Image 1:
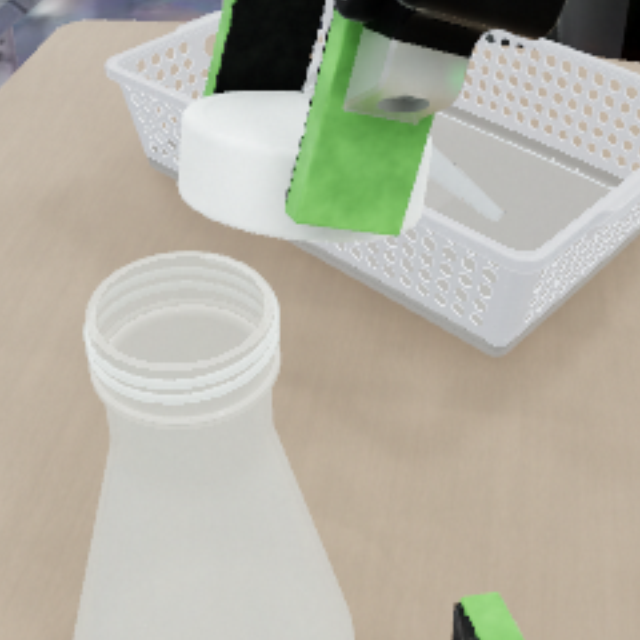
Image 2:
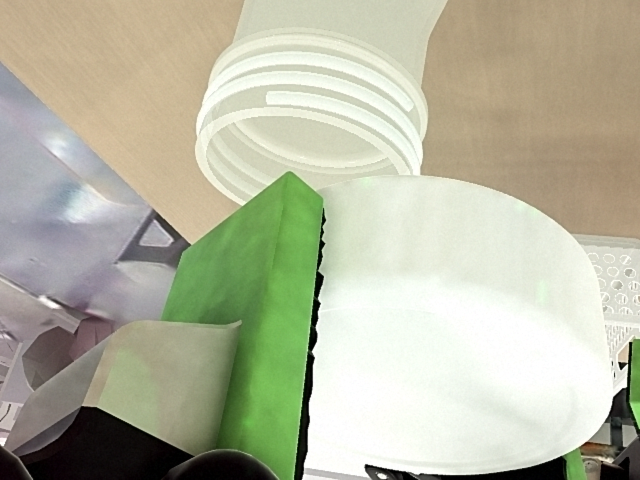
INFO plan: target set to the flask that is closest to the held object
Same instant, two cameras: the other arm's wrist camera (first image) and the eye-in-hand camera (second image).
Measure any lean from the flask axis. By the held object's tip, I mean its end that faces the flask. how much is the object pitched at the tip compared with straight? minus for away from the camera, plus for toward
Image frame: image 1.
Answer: +13°

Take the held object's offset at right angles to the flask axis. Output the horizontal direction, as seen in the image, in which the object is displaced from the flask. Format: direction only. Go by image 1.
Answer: right

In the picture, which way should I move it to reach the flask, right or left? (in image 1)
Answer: left

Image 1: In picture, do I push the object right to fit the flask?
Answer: No

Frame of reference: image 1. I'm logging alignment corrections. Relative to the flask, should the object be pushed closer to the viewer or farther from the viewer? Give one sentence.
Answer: It should be pushed closer to the viewer.

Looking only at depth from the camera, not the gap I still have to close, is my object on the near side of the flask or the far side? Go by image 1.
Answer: It's on the far side.

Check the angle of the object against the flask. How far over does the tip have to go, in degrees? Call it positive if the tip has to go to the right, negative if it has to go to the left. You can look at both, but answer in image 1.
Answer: +7°
